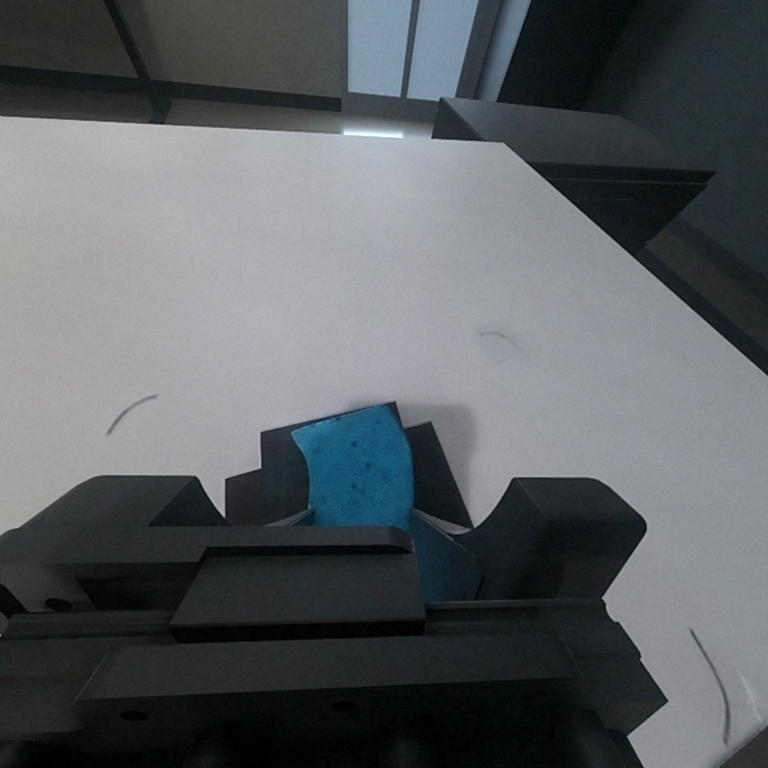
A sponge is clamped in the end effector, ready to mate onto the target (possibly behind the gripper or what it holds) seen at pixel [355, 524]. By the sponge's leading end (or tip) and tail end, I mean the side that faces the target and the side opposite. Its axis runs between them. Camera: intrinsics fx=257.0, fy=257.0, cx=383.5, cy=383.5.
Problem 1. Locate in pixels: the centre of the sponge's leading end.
(360, 505)
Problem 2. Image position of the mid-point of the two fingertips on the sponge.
(361, 514)
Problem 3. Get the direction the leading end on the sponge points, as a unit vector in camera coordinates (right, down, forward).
[-0.10, 0.51, 0.85]
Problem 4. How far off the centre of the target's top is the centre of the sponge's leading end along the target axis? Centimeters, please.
Hard to tell when looking along the axis: probably 0 to 1.9 cm. A look from the side would help.
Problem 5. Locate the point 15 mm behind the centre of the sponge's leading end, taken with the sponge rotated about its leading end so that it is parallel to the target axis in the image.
(361, 502)
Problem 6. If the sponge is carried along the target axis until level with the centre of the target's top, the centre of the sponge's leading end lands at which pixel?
(360, 506)
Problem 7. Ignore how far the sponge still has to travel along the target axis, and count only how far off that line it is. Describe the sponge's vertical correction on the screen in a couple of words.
Move it down
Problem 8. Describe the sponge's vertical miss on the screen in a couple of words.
Too far up
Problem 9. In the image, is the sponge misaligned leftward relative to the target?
No
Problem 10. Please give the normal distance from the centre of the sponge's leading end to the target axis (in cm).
1.1 cm
